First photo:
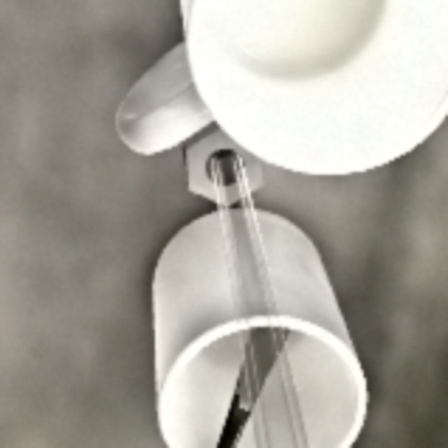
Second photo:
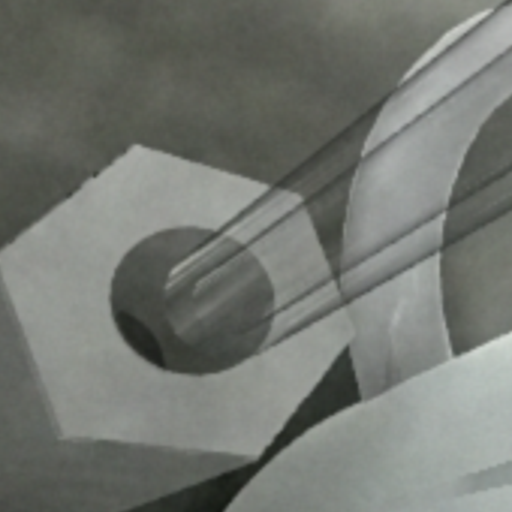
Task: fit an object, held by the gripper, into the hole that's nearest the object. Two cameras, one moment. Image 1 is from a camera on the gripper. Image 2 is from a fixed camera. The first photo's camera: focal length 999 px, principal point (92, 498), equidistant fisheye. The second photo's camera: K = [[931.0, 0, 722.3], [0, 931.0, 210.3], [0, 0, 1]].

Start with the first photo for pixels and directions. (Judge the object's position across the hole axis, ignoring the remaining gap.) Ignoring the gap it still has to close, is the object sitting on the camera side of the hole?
Yes
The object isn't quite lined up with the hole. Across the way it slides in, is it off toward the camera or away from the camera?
toward
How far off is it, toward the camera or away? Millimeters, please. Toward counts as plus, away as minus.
+1.8 mm
